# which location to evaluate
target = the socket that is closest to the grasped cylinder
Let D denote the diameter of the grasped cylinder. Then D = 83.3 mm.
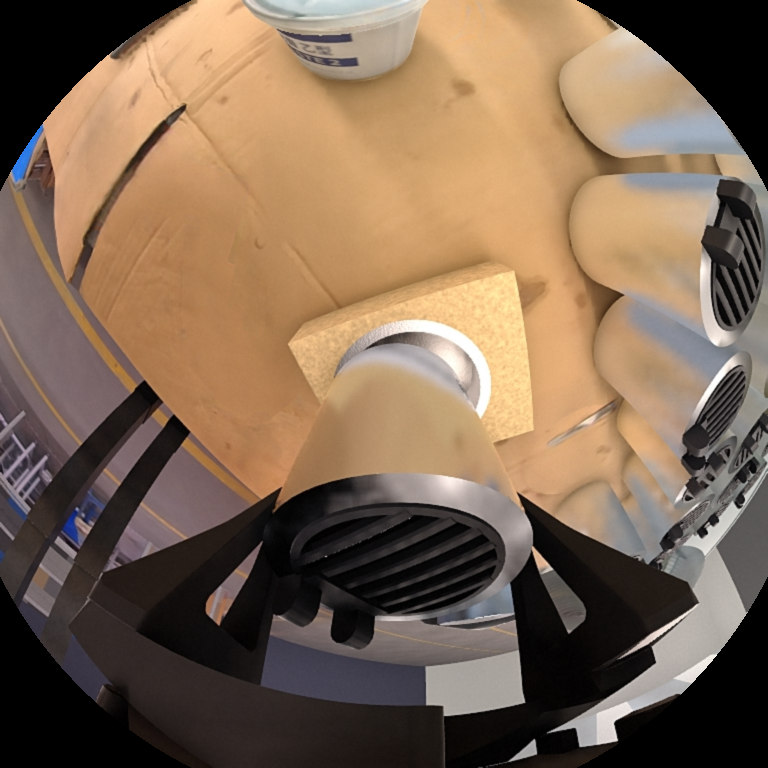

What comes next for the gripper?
Swing the grasped cylinder's tail end 9° away from the camera, pivoting on its leading end. Move the grasped cylinder 10.3 mm right and 4.6 mm towards the camera. Then push it straight in.
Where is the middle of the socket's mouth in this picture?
(412, 396)
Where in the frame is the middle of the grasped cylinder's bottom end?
(396, 410)
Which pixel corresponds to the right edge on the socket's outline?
(480, 392)
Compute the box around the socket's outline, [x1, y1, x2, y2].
[343, 332, 480, 447]
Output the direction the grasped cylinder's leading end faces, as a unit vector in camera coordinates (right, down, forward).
[0.03, -0.38, 0.92]
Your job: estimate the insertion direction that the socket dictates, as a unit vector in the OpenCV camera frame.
[0.03, -0.52, 0.86]
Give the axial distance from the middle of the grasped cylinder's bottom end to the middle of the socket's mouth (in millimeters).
7.2
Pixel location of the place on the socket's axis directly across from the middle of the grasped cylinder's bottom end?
(413, 403)
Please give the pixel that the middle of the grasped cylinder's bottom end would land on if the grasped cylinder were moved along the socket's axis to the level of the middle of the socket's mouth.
(396, 404)
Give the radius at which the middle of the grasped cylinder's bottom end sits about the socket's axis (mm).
11.3
